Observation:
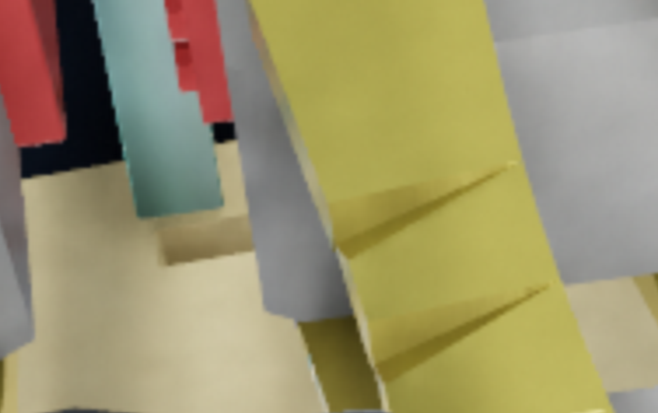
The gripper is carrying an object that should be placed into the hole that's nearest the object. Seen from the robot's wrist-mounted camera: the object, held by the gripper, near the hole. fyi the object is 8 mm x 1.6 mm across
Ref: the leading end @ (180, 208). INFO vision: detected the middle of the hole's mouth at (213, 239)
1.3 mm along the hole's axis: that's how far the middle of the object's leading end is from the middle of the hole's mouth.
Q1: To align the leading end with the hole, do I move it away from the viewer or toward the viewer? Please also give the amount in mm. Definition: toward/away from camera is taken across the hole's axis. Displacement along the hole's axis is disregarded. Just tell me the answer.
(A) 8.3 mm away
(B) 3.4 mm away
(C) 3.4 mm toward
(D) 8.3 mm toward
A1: C
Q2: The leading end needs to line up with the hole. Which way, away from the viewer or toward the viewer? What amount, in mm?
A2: 3.4 mm toward
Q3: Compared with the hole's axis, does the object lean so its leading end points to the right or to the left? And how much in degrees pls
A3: 5.6 deg left
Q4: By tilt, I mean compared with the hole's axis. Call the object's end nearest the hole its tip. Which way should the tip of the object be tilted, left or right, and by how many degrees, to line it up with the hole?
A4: Right, 5.6 degrees
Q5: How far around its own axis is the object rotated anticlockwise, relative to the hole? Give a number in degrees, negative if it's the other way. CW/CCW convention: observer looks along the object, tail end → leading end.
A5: +0.1
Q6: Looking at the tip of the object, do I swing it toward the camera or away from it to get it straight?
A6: Away
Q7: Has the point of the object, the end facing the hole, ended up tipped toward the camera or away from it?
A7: Toward the camera
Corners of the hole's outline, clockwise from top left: (154, 230), (267, 210), (272, 247), (158, 268)
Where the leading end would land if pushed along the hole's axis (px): (182, 216)
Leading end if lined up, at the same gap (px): (210, 231)
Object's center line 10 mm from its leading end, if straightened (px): (160, 147)
